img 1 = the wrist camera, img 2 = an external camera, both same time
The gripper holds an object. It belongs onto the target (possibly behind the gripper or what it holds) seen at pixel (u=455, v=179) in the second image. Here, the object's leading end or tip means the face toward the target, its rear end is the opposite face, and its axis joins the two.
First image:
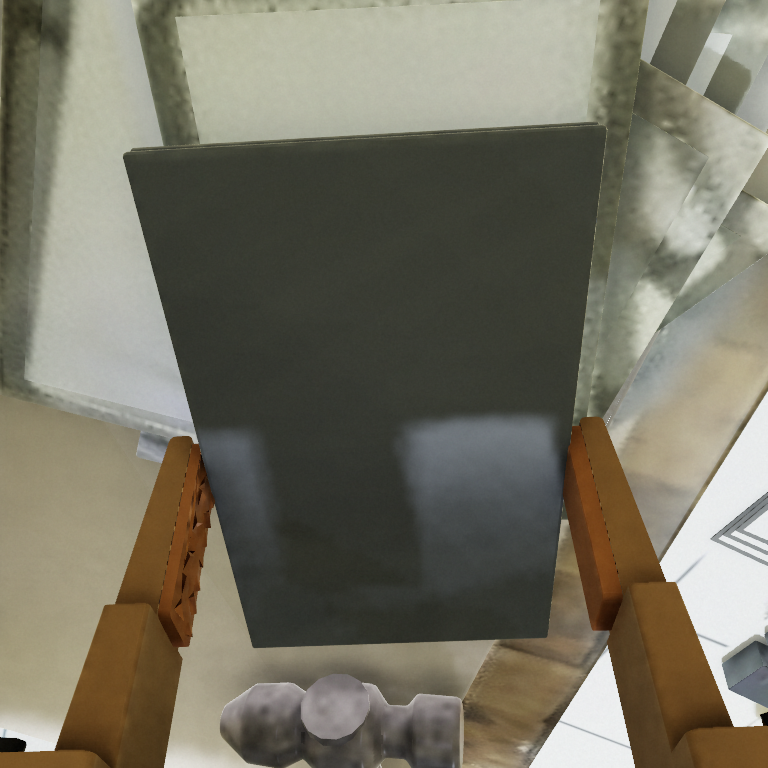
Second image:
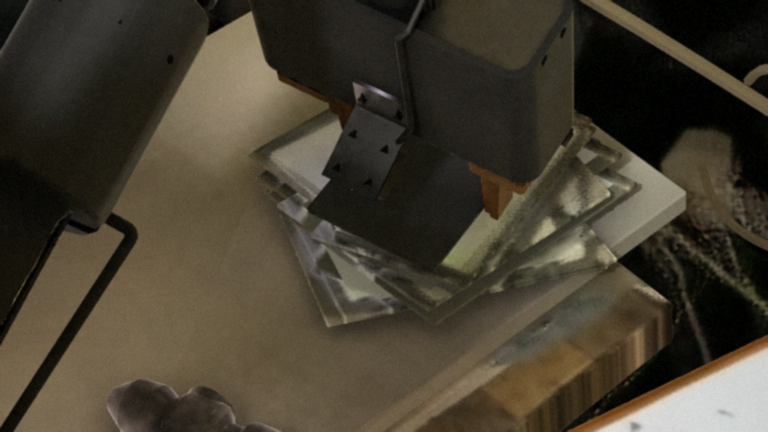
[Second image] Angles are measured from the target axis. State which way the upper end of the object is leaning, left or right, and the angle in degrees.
Right, 5 degrees
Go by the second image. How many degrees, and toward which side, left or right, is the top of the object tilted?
5 degrees, right
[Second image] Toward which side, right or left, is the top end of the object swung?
right
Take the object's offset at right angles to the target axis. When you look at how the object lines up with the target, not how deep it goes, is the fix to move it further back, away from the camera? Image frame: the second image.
Yes
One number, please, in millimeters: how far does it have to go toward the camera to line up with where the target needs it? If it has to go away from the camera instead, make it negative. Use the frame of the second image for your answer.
-12.7 mm
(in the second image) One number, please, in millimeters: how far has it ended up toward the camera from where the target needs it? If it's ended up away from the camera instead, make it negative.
+12.7 mm
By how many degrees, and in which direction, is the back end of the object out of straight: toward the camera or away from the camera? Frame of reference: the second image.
6°, toward the camera
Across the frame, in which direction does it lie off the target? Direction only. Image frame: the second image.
left
